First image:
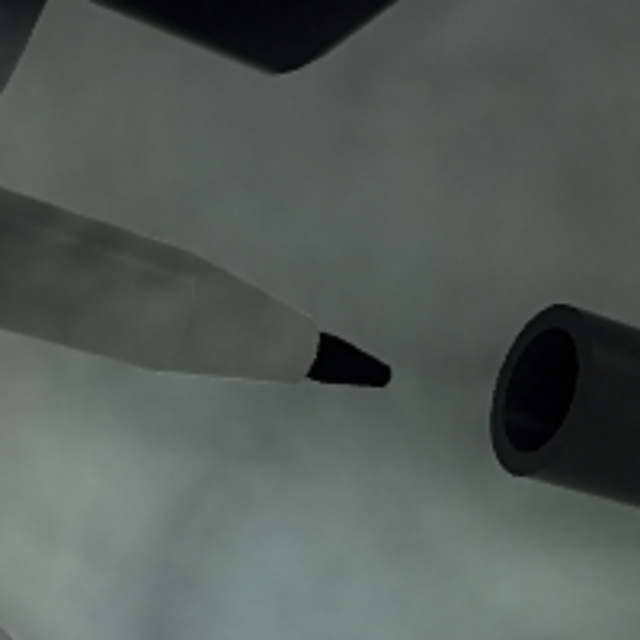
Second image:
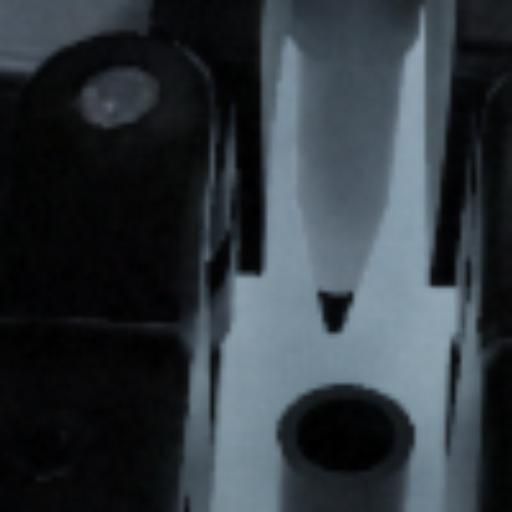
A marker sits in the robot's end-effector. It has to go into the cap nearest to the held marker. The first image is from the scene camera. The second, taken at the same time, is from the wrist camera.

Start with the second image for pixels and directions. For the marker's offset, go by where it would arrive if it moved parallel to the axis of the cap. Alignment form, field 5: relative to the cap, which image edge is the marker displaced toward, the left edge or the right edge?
Left edge

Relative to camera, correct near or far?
Near

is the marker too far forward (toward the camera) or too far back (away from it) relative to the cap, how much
too far back, 1.6 mm
